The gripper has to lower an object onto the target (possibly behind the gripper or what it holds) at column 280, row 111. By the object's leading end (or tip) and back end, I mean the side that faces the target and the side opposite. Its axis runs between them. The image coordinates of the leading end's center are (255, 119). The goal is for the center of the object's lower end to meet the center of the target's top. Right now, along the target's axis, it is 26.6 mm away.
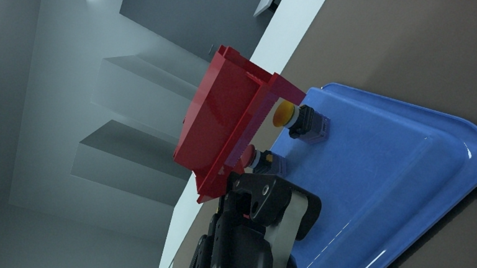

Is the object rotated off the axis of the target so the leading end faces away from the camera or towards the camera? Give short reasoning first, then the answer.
If it were straight, the object would be seen about 72° from end-on
It's seen about 68° from end-on
Its back end leans 72 - 68 = 4° towards the camera, so its leading end points away from the camera
=> away

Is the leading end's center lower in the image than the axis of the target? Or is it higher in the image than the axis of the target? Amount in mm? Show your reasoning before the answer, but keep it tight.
Leading end at (255, 119), target at (280, 111)
Gap along the axis ≈ 26.6 mm
Pushed straight on, it lands at (272, 128)
Its miss has a component of 18.3 px down in the image
Scale that way ≈ 0.78 px/mm
Offset = 18.3 / 0.78 = 23.5 mm
=> 23.5 mm lower

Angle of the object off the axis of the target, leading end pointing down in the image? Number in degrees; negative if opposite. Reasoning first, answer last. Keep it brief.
Leading end at (255, 119)
50 mm back along its center line: (219, 101)
If it were straight, that would be at (219, 102)
The difference has a component of 0.6 px up in the image
At about 0.85 px/mm, that's 0.6 / 0.85 = 0.7 mm
Its back end leans asin(0.7 / 50) = 1° that way, so its leading end points down in the image
=> +1

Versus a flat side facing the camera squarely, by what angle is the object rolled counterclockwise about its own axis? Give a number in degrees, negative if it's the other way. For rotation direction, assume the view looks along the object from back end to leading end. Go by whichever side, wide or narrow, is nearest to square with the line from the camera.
-12

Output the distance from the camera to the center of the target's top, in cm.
26.3 cm

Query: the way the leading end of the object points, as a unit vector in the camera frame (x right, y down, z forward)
[0.86, 0.40, 0.33]

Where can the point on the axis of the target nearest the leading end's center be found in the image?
(263, 102)
